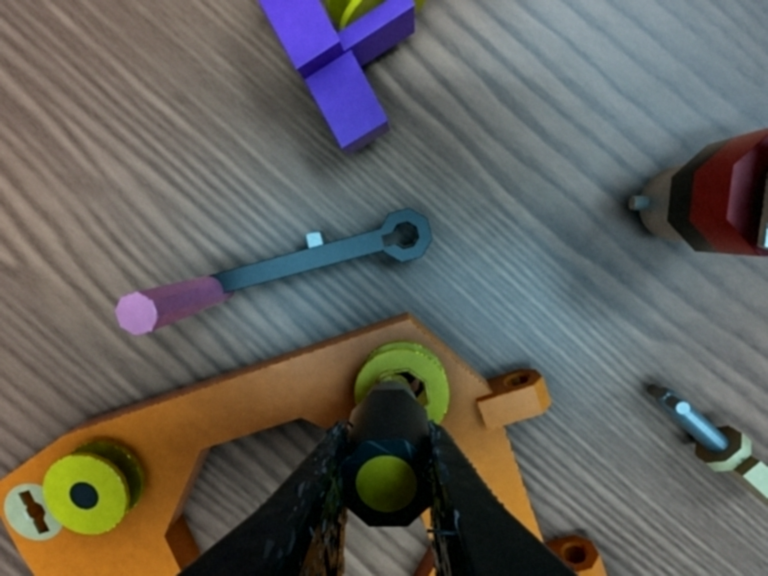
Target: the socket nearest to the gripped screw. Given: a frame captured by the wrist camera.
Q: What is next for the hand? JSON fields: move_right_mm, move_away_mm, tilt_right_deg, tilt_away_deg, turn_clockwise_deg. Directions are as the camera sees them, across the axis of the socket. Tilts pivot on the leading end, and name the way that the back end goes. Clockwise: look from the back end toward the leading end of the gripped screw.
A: {"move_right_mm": 3.6, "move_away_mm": 5.5, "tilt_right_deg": -1, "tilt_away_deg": 0, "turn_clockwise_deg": 0}
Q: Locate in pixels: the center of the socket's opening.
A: (401, 395)
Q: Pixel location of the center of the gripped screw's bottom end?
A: (391, 384)
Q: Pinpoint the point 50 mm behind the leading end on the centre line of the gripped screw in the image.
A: (387, 474)
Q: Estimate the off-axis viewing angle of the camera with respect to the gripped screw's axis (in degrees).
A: 22°
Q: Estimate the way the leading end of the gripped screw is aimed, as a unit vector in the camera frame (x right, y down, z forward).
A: [0.04, -0.15, 0.99]
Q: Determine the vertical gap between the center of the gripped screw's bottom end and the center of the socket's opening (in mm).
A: 4.1 mm
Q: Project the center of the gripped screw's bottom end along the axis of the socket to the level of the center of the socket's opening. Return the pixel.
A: (392, 380)
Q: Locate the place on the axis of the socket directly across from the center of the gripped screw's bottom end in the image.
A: (401, 400)
